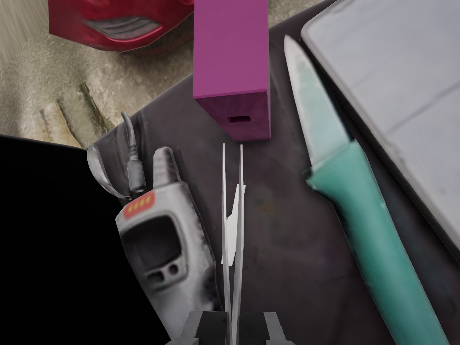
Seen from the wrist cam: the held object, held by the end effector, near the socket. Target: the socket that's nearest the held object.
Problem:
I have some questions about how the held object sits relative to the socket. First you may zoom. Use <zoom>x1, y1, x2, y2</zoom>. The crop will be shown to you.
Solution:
<zoom>200, 100, 330, 230</zoom>
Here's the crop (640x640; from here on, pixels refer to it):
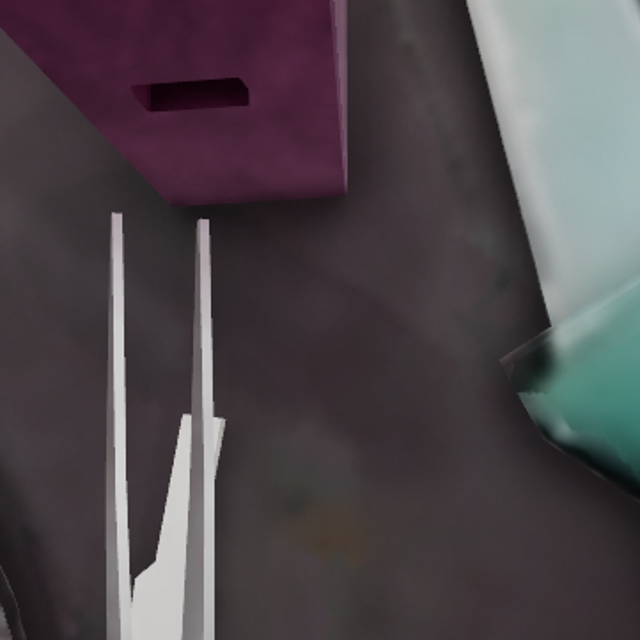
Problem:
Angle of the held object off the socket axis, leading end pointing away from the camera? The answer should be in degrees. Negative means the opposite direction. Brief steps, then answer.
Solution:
If it were straight, the held object would be seen about 78° from end-on
It's seen about 72° from end-on
Its rear end leans 78 - 72 = 6° towards the camera, so its leading end points away from the camera
=> +6
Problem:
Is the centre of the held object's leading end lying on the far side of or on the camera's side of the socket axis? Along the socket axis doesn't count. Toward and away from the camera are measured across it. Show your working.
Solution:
Leading end at (160, 217), socket at (192, 95)
Gap along the axis ≈ 10.6 mm
Pushed straight in, it lands at (160, 102)
Its miss has a component of 7.0 px away from the camera
Scale that way ≈ 3.7 px/mm
Offset = 7.0 / 3.7 = 1.9 mm
=> Far side
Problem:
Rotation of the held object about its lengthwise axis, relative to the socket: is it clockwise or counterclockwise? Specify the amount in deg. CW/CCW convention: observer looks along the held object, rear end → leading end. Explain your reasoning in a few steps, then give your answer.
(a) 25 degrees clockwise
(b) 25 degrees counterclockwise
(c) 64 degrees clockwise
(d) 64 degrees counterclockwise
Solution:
Across its leading end, its midline runs from (111, 214) to (207, 220)
Matched to the socket, that would run from (112, 221) to (208, 214)
So it's rolled about 25° clockwise
=> a
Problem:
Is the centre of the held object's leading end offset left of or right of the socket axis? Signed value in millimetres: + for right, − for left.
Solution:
-2.8
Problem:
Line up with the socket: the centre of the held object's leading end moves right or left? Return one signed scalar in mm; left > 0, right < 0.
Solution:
-2.8
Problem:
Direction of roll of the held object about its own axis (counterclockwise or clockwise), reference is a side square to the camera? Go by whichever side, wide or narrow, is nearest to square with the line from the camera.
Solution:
Clockwise
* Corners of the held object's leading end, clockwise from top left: (112, 212), (209, 218), (205, 223), (110, 216)
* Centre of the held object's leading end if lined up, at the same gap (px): (191, 213)
